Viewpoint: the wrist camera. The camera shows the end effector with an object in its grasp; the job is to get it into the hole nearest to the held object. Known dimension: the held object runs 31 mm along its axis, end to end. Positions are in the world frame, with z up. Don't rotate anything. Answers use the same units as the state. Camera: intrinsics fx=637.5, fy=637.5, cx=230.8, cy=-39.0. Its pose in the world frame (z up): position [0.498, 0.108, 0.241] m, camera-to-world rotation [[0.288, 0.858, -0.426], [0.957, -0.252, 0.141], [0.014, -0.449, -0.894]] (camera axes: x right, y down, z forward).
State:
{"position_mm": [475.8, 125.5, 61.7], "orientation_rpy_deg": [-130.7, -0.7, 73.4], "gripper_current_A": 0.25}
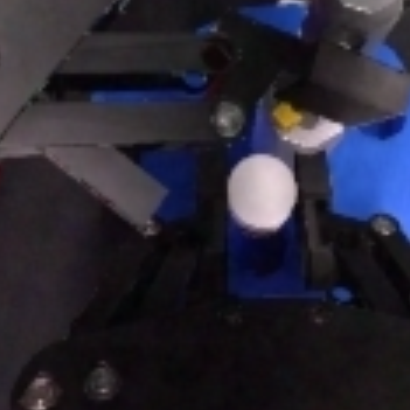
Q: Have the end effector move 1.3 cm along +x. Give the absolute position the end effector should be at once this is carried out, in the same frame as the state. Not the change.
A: [488.8, 125.5, 61.7]

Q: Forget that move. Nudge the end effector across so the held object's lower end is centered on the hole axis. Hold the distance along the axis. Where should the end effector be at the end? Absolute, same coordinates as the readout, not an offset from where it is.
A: [485.7, 124.1, 61.7]

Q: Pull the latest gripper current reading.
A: 0.25 A
